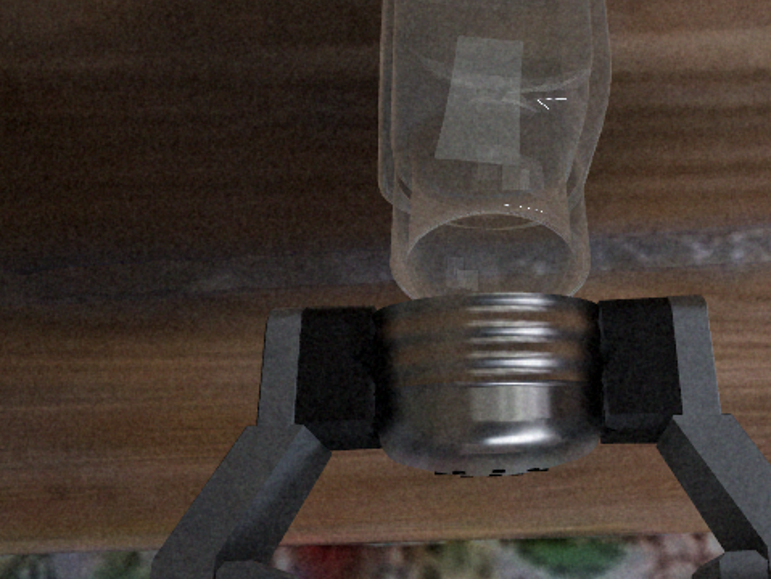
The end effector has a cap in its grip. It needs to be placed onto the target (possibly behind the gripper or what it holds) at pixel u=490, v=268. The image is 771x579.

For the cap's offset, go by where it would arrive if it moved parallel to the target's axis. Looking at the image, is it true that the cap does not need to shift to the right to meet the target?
No
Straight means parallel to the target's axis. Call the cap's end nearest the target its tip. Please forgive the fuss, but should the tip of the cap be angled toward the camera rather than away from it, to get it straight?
No
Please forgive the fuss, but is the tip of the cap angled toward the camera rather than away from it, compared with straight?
Yes
